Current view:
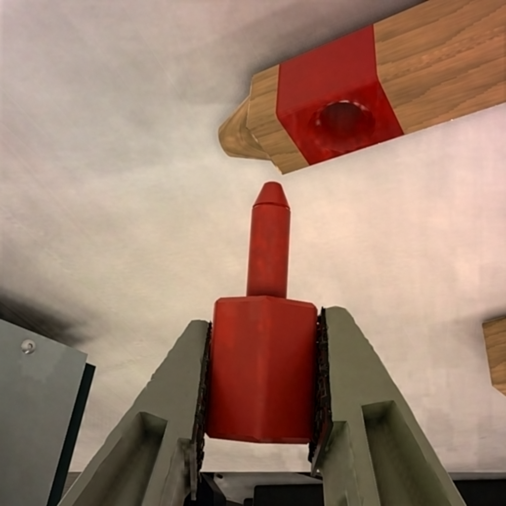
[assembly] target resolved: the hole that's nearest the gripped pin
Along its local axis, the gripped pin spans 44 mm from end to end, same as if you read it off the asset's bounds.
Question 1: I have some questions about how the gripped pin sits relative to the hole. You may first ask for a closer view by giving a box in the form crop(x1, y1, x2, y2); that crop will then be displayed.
crop(90, 60, 390, 360)
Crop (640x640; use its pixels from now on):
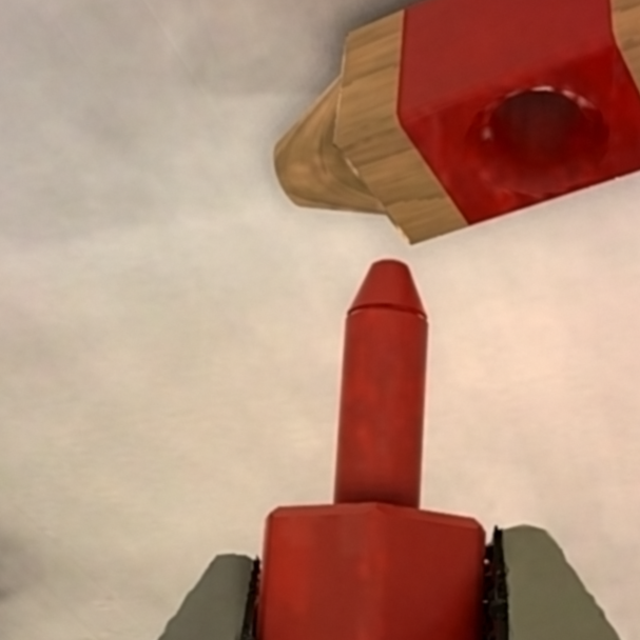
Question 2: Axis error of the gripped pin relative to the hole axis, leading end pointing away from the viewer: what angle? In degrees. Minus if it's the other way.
-19.8
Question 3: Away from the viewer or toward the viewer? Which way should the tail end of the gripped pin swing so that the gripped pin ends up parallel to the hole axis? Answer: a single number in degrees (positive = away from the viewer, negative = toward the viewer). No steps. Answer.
-19.8
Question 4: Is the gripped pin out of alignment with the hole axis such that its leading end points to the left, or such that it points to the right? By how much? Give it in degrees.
0.7° right
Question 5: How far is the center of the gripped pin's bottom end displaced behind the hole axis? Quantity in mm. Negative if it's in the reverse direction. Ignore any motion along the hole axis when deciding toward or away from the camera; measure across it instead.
1.0
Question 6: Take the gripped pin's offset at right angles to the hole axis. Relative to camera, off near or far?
Far
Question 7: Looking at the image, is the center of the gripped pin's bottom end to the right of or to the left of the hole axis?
left
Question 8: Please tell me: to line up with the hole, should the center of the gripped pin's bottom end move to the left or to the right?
right
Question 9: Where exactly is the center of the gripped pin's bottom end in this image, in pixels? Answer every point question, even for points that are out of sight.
(390, 263)
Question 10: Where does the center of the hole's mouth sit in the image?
(536, 142)
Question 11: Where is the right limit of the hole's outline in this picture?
(602, 143)
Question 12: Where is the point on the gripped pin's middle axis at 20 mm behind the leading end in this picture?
(376, 496)
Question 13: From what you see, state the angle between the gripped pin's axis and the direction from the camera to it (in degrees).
68.7
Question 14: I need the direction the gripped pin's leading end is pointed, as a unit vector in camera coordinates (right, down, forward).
[0.06, -0.97, 0.25]
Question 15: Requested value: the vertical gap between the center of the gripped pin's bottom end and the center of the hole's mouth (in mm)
13.7
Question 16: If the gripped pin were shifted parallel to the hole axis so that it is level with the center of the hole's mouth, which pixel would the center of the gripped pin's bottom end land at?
(398, 150)
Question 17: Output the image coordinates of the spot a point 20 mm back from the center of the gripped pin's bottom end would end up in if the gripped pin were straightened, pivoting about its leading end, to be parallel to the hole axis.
(375, 464)
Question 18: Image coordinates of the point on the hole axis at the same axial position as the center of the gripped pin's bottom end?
(538, 258)
